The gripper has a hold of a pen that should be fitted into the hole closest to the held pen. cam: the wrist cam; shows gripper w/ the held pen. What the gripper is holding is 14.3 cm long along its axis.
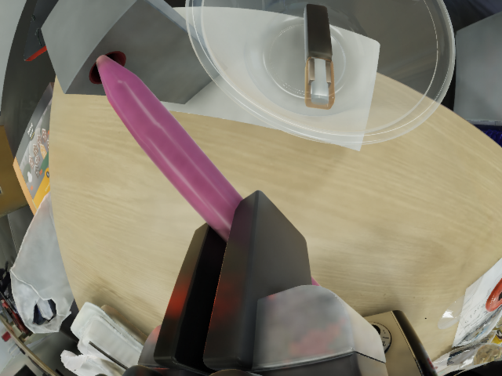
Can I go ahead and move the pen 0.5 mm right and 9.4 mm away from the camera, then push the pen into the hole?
Not yet. Swing the pen's rear end 5° left and 4° toward the camera, pivoting on its leading end. Then make that move, and guide it straight in.
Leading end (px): (99, 58)
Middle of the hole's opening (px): (107, 68)
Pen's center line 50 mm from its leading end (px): (215, 200)
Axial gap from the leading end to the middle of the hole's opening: 2.7 mm
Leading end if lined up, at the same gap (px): (110, 73)
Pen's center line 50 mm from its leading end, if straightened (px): (203, 213)
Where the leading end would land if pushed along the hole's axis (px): (96, 52)
